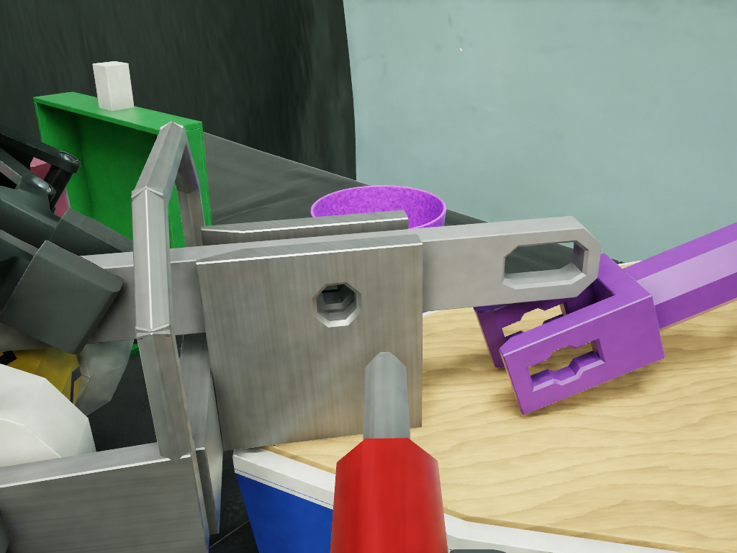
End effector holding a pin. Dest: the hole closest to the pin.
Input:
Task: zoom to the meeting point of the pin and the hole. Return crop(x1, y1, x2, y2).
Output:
crop(280, 250, 490, 460)
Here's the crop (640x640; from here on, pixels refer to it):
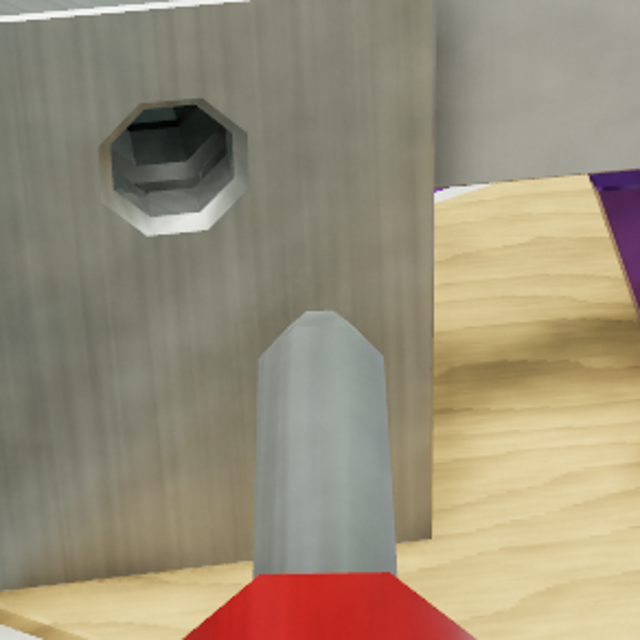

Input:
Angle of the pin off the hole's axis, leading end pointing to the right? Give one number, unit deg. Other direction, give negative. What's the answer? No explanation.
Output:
9

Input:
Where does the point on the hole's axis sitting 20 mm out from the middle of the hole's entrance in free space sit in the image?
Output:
(207, 307)

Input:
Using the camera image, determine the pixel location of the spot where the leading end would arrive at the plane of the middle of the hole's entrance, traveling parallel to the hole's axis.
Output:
(270, 174)

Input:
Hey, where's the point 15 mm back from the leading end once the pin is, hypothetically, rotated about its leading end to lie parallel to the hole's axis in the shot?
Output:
(362, 469)

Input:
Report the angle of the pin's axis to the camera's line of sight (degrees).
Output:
34

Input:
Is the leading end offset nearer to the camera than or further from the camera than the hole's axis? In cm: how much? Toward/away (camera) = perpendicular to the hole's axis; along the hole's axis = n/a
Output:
0.28 cm further

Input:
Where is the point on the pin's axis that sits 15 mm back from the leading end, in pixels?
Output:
(323, 475)

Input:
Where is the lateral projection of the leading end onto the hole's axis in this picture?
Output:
(212, 328)

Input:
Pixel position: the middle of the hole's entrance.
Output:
(175, 166)

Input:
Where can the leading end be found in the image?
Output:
(320, 335)
